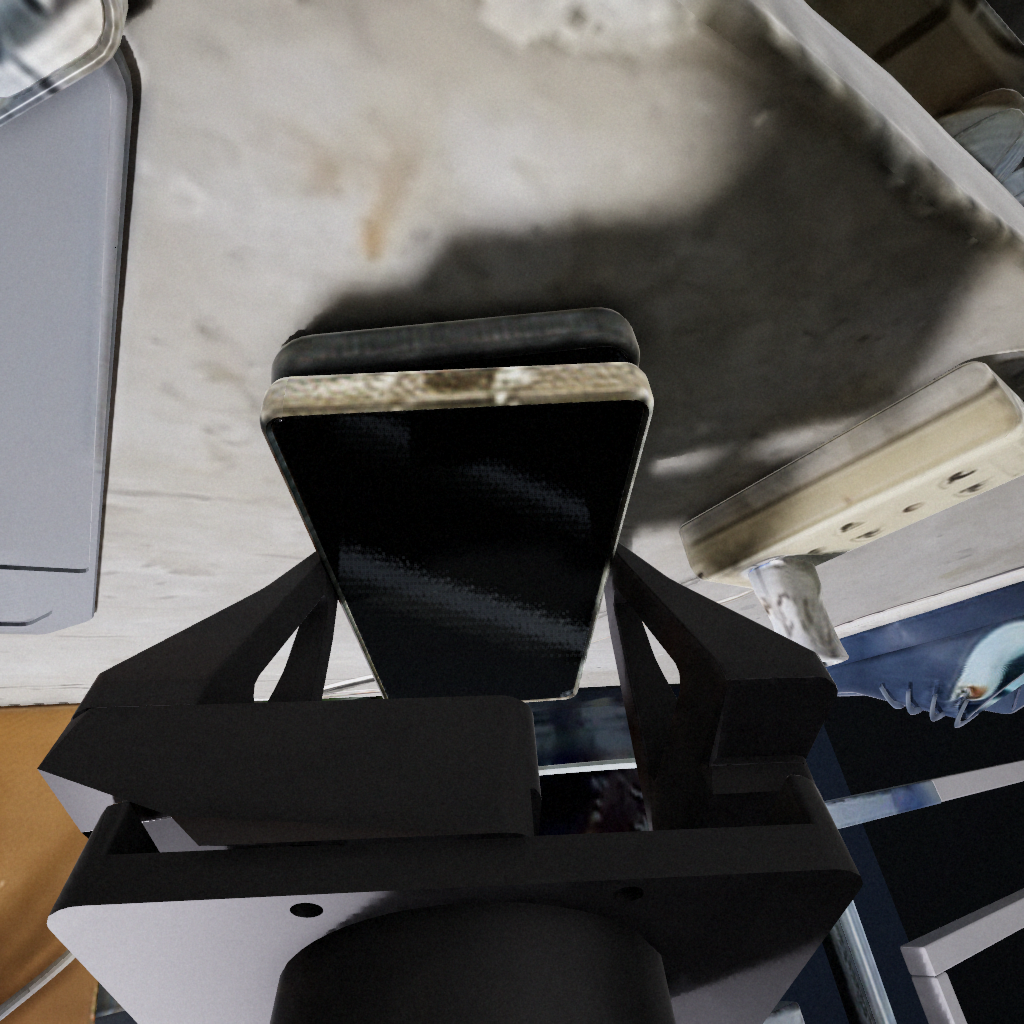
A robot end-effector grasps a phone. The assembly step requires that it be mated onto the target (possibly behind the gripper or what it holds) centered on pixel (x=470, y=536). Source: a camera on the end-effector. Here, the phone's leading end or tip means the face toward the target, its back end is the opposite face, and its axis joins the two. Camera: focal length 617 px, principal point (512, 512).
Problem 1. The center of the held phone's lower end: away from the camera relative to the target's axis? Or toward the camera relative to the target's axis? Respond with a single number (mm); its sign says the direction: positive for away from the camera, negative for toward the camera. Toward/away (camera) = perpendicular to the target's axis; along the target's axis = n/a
-5
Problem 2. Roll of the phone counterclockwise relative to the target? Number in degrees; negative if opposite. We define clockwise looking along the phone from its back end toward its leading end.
0.7
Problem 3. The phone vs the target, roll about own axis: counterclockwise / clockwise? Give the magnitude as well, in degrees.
0.7 degrees counterclockwise
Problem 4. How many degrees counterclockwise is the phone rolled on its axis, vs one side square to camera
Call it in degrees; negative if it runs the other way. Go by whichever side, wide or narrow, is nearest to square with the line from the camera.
0.8
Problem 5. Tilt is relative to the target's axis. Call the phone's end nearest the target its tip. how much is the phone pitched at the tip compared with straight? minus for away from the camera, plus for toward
-8.4°
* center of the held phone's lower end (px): (474, 578)
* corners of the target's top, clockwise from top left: (257, 375), (652, 334), (562, 606), (382, 634)
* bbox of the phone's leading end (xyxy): [261, 356, 647, 686]
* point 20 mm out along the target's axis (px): (479, 593)
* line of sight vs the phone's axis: 59.7 degrees
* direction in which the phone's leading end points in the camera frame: [-0.08, -0.80, 0.59]
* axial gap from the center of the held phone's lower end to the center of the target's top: 17 mm
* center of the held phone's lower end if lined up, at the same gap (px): (477, 583)
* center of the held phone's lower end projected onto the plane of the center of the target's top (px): (466, 530)
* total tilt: 9.9 degrees
